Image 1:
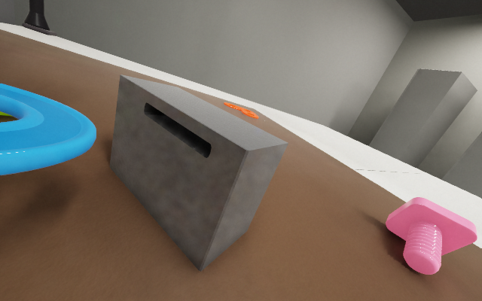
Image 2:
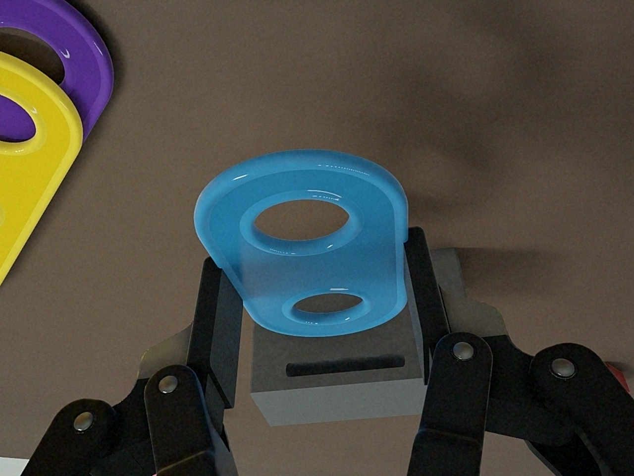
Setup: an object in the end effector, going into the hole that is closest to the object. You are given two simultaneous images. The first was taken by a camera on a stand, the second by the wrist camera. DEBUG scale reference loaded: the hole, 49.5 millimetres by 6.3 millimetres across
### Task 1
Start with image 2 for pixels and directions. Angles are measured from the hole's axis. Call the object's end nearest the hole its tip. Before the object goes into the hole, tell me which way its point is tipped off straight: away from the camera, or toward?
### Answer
Away
